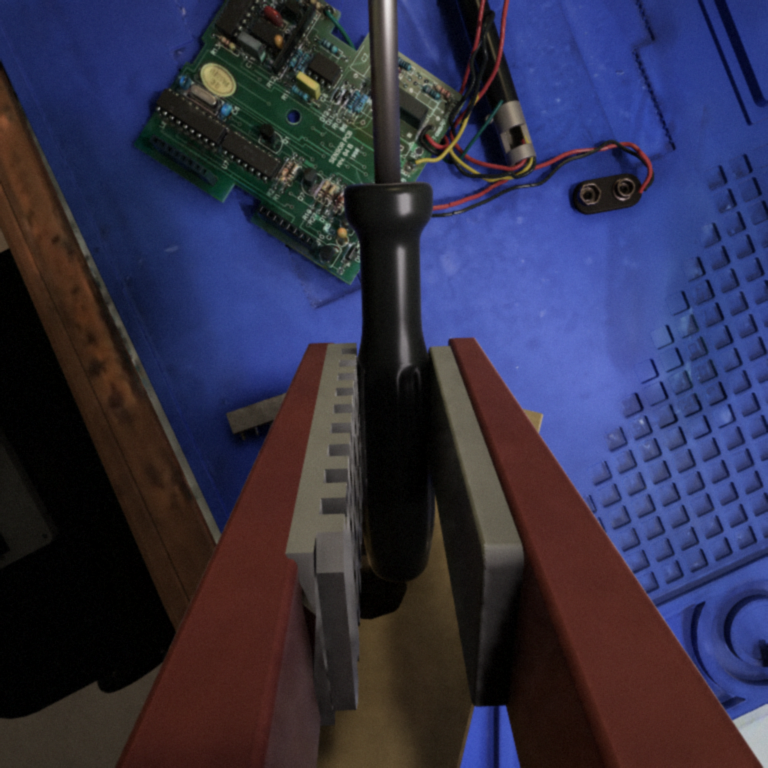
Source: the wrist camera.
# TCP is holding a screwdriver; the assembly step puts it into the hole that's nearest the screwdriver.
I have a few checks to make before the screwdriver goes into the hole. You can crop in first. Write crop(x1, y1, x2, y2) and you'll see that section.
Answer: crop(190, 320, 560, 690)
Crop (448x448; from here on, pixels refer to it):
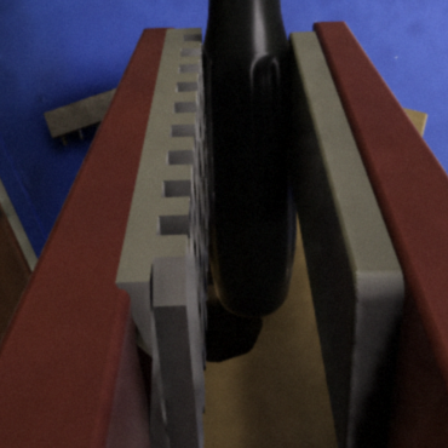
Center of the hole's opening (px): (214, 321)
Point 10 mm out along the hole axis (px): (219, 264)

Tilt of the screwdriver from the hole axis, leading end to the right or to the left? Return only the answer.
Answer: Right

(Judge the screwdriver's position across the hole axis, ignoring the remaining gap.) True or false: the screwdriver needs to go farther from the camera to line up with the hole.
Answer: False

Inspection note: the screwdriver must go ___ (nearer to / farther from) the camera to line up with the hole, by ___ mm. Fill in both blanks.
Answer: Nearer to, 2.9 mm

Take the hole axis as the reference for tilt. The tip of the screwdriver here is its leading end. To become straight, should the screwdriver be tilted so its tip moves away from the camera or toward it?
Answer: It should be tilted so its tip moves away from the camera.
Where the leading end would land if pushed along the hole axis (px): (251, 308)
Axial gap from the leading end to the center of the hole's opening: 1.7 mm
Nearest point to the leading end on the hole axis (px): (215, 311)
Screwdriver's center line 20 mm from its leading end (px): (249, 172)
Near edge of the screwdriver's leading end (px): (251, 325)
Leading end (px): (253, 299)
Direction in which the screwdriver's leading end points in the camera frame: [0.03, 0.92, 0.39]
